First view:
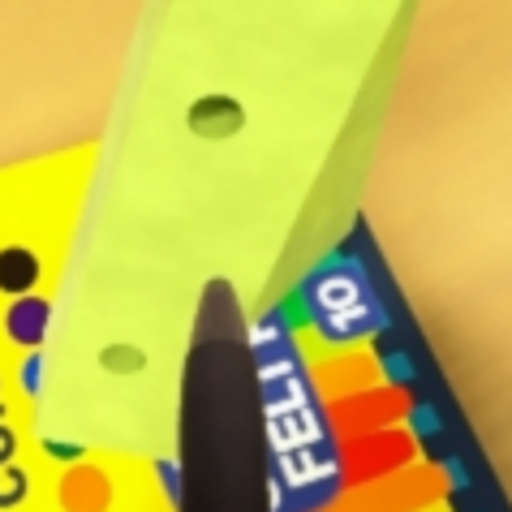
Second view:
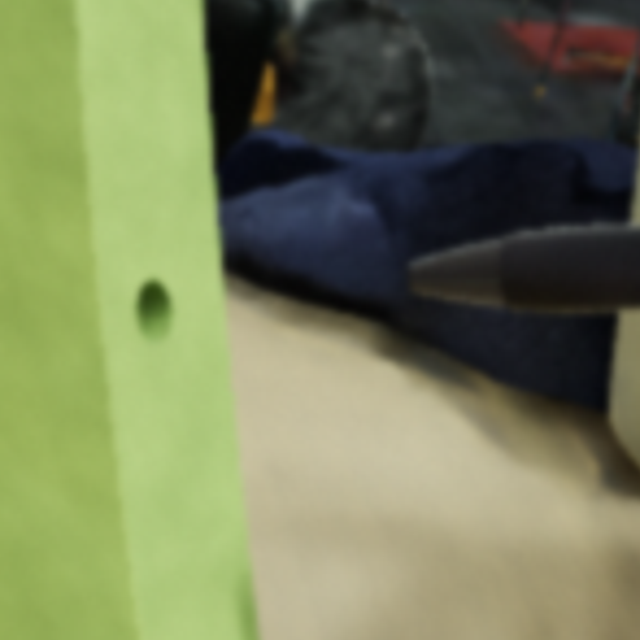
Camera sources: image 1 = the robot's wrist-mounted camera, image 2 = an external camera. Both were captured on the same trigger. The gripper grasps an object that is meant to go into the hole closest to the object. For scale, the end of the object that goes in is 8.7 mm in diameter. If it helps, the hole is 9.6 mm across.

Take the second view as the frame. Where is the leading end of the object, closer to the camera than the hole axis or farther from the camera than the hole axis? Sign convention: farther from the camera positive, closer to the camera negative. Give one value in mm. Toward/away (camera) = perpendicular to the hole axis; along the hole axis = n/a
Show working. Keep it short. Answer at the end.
The second view: leading end at (411, 277), hole at (154, 312)
The first view: leading end at (218, 285), hole at (215, 117)
Let g be the gap along the axis, d the offset away from the second view's camera, and s the offset downward in the second view
s ≈ -2.6 mm
In the second view it looks 34.2 mm out along the axis: 0.84 g + 0.55 d = 34.2
In the first view it looks -0.3 mm across the axis (right is positive): 0.93 d - 0.38 s = -0.3
Solving: g = 41.6 mm, d = -1.4 mm
So: -1.4

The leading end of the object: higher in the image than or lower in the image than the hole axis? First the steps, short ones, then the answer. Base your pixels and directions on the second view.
Leading end at (411, 277), hole at (154, 312)
Gap along the axis ≈ 41.7 mm
Pushed straight in, it lands at (148, 295)
Its miss has a component of 17.7 px up in the image
Scale that way ≈ 6.8 px/mm
Offset = 17.7 / 6.8 = 2.6 mm
So: Higher
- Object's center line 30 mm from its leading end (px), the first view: (222, 467)
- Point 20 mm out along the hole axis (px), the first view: (218, 197)
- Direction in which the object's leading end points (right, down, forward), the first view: [0.02, -0.68, 0.74]
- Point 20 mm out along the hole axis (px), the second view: (273, 304)
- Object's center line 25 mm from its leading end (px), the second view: (592, 269)
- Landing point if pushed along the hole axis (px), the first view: (213, 103)
